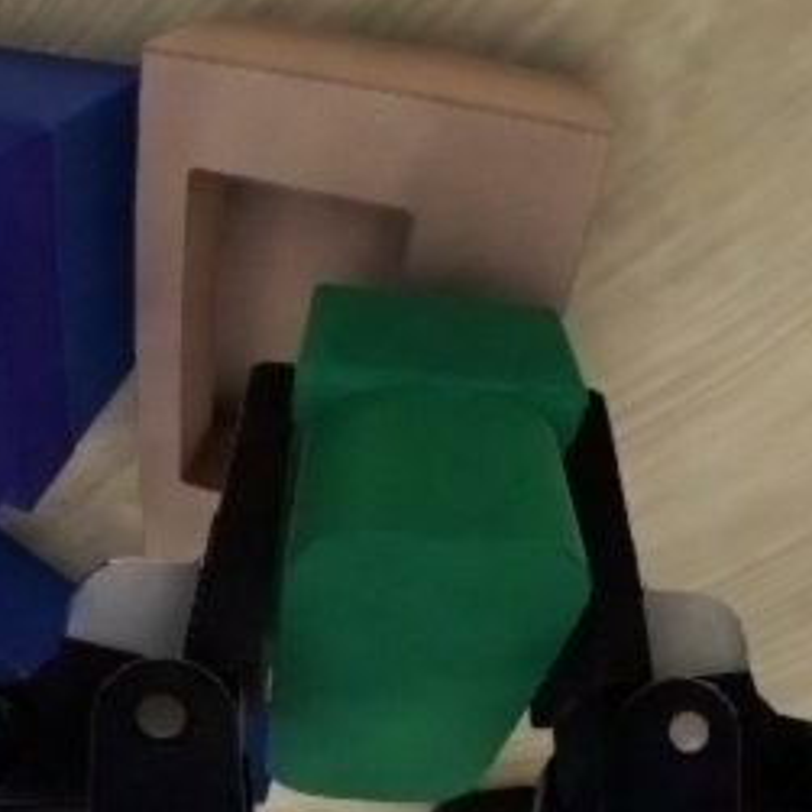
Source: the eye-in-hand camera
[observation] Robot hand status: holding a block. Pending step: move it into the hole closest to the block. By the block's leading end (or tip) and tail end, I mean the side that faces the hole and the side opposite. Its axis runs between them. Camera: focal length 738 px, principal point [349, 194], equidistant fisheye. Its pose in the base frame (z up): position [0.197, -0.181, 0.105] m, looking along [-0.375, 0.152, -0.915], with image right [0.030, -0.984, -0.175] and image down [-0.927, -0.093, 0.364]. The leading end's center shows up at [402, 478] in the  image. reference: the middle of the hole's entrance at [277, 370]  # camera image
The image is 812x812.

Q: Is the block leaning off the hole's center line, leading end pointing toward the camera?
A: no
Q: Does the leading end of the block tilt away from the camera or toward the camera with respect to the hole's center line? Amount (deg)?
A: 2.1 degrees away
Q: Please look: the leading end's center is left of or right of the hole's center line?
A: right
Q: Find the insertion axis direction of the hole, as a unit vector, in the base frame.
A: [0.00, 0.00, -1.00]
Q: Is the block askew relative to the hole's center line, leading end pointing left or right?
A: left
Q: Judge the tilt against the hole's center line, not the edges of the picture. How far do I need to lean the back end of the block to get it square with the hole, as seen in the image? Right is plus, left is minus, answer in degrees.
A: -6.8°
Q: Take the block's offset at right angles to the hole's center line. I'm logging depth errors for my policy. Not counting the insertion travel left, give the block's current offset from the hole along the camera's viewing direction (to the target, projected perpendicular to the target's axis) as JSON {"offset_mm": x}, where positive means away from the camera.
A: {"offset_mm": 1.9}
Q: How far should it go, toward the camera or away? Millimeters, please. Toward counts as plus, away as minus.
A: +1.9 mm
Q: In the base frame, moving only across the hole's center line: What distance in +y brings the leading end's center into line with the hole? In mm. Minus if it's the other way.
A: 22.3
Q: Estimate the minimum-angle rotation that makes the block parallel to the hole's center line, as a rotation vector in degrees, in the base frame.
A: [-7, -1, 0]
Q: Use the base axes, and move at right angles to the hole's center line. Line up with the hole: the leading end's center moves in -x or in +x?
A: +x
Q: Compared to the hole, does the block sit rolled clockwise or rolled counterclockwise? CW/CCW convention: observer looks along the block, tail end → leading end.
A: counterclockwise
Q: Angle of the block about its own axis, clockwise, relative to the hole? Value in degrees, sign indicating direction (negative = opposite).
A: -1.7
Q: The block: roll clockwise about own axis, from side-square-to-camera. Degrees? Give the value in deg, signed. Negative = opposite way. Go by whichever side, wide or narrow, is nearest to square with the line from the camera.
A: 9.0
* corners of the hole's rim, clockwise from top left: [187, 165], [414, 210], [350, 525], [179, 481]
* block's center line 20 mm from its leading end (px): [403, 583]
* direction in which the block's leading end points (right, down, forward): [0.05, -0.36, 0.93]
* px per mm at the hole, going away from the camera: 4.9
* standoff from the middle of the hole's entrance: 13.7 mm
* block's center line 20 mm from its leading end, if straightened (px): [383, 583]
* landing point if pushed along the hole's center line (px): [412, 421]
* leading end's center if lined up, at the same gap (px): [252, 423]
